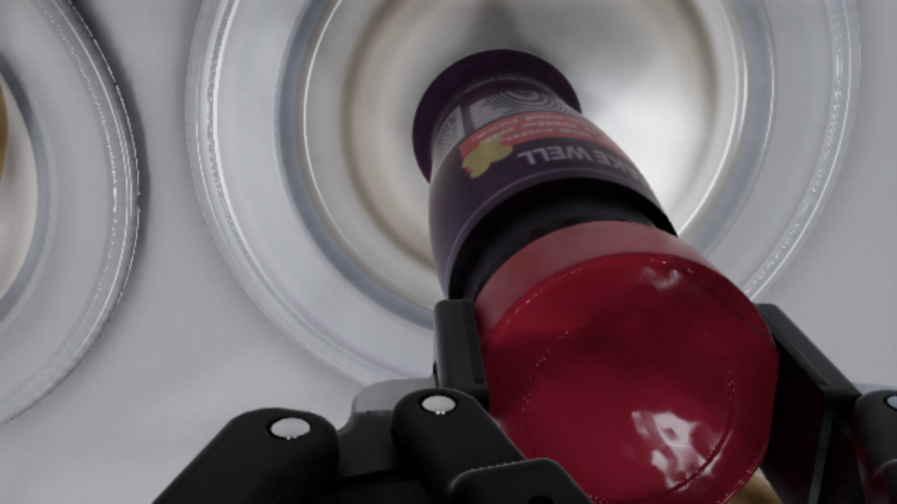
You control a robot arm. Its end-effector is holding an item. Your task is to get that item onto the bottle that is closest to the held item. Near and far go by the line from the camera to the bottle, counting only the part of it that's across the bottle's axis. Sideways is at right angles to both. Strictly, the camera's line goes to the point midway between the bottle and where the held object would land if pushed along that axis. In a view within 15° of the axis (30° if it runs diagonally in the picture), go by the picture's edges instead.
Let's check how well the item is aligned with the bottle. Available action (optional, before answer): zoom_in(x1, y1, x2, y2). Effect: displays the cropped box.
zoom_in(350, 54, 800, 504)
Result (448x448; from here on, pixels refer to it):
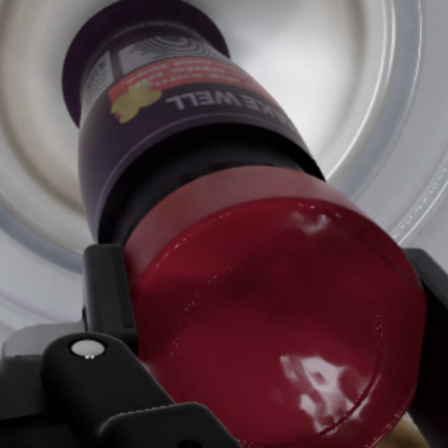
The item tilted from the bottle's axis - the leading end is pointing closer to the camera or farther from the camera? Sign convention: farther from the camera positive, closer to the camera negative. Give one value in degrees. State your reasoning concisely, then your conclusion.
Leading end at (249, 301)
20 mm back along its center line: (276, 350)
If it were straight, that would be at (281, 369)
The difference has a component of 18.2 px closer to the camera
At about 5.08 px/mm, that's 18.2 / 5.08 = 3.6 mm
Its rear end leans asin(3.6 / 20) = 10° that way, so its leading end points farther from the camera
=> +10
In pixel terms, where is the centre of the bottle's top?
(229, 262)
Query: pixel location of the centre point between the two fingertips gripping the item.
(247, 290)
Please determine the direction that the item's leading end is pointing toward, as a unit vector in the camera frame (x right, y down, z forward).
[-0.05, -0.28, 0.96]
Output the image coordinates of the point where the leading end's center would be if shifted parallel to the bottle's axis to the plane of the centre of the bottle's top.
(231, 262)
